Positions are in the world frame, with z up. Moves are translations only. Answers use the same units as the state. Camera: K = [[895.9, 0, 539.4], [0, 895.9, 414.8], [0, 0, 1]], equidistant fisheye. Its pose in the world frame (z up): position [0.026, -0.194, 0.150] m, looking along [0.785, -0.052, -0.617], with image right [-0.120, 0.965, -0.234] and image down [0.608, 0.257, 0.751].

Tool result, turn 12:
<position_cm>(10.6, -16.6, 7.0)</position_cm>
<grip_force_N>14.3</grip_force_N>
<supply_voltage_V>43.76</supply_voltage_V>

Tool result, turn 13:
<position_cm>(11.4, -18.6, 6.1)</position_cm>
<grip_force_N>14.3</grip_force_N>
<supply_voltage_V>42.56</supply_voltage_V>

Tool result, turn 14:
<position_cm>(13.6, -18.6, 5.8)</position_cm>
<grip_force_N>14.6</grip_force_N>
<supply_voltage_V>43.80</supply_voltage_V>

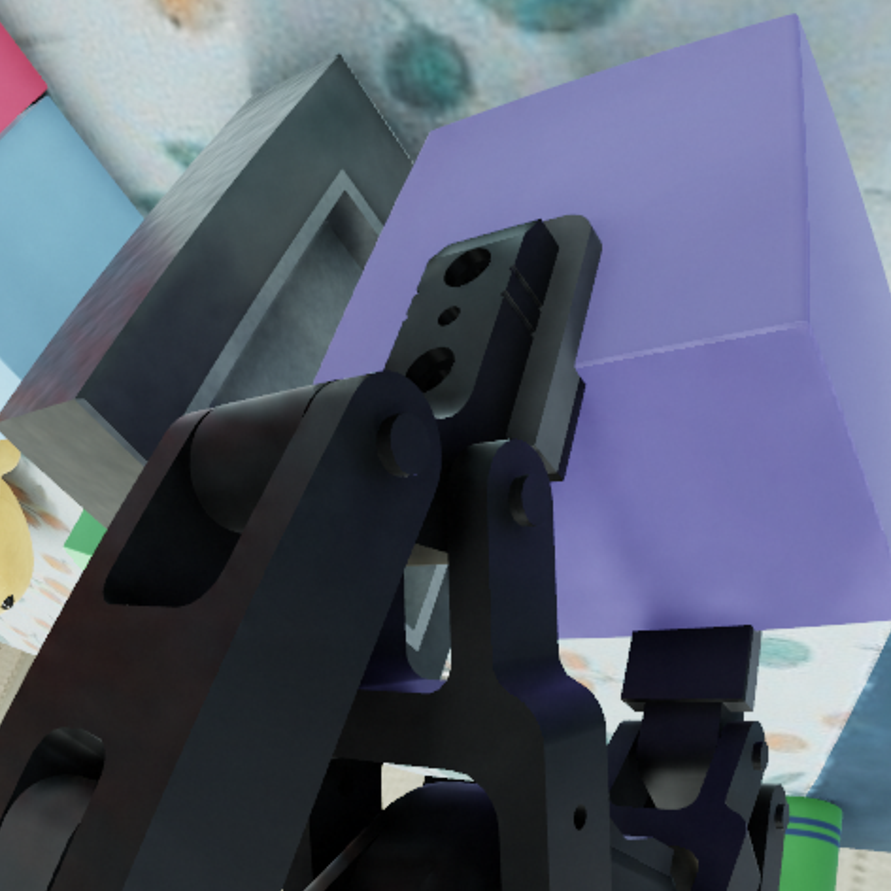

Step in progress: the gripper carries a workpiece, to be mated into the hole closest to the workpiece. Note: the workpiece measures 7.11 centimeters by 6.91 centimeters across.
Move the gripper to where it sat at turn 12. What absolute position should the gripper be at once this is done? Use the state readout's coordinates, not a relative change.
(10.6, -16.6, 7.0)

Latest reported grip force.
14.6 N

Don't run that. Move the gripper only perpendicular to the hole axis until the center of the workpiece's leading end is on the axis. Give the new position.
(14.4, -18.1, 4.8)

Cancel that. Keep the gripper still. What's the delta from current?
(0.0, 0.0, 0.0)
